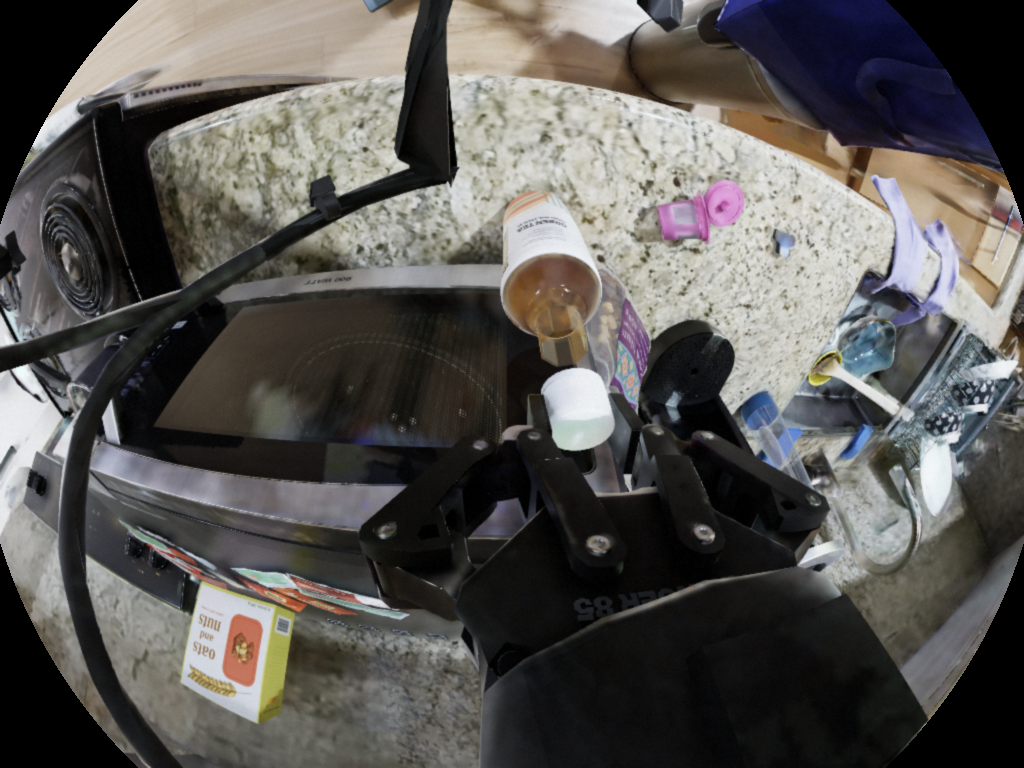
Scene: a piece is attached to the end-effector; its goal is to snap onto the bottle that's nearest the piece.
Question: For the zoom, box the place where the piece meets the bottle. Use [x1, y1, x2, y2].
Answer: [460, 280, 630, 450]
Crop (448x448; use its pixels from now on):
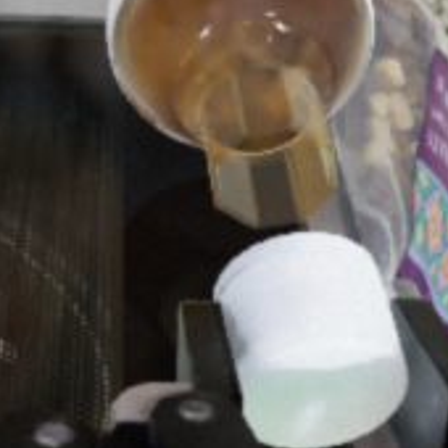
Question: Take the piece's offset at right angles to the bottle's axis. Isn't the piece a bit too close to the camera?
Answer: No
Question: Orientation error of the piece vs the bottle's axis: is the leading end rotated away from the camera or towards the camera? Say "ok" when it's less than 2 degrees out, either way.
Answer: towards
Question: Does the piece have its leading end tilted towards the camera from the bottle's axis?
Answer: yes
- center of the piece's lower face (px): [296, 292]
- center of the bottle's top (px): [274, 178]
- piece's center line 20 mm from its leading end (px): [310, 381]
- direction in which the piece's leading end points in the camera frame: [-0.01, -0.73, 0.69]
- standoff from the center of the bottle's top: 23 mm
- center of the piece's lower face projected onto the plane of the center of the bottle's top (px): [280, 211]
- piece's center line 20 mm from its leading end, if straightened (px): [312, 376]
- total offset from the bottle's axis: 8 mm
